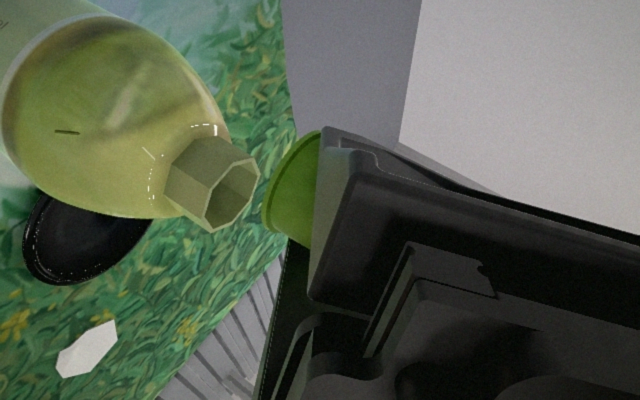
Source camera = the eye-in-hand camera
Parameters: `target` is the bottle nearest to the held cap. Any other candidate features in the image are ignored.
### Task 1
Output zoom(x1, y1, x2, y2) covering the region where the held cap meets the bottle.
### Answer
zoom(170, 0, 430, 260)
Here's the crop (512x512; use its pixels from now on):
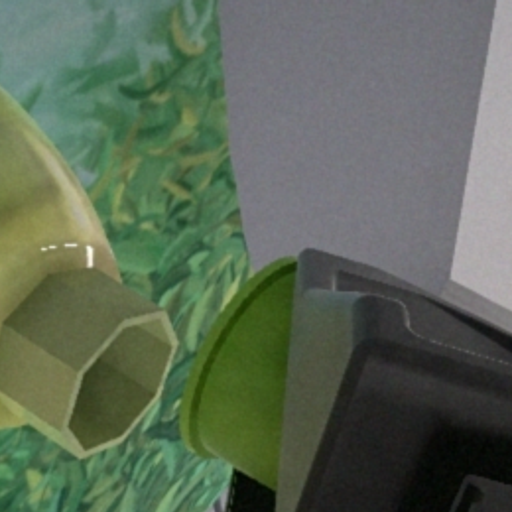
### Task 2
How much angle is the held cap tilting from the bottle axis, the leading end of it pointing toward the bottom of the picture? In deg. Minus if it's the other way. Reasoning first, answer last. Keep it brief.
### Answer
Leading end at (251, 357)
10 mm back along its center line: (306, 388)
If it were straight, that would be at (306, 390)
The difference has a component of 1.4 px toward the top of the picture
At about 6.93 px/mm, that's 1.4 / 6.93 = 0.2 mm
Its rear end leans asin(0.2 / 10) = 1° that way, so its leading end points toward the bottom of the picture
=> +1
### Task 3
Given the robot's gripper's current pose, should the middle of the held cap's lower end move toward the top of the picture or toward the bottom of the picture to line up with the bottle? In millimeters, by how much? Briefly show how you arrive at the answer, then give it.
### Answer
Leading end at (251, 357), bottle at (122, 385)
Gap along the axis ≈ 17.3 mm
Pushed straight on, it lands at (161, 303)
Its miss has a component of 89.9 px toward the top of the picture
Scale that way ≈ 6.48 px/mm
Offset = 89.9 / 6.48 = 13.9 mm
=> 13.9 mm down
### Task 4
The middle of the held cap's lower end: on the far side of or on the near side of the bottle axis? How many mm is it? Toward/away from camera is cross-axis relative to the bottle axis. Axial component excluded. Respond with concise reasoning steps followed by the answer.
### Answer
Leading end at (251, 357), bottle at (122, 385)
Gap along the axis ≈ 17.3 mm
Pushed straight on, it lands at (161, 303)
Its miss has a component of 11.0 px to the near side
Scale that way ≈ 3.09 px/mm
Offset = 11.0 / 3.09 = 3.6 mm
=> 3.6 mm to the near side
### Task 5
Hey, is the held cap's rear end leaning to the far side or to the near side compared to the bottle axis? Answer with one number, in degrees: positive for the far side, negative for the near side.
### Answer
-1
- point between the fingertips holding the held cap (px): (311, 360)
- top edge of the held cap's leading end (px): (308, 261)
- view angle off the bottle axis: 62°
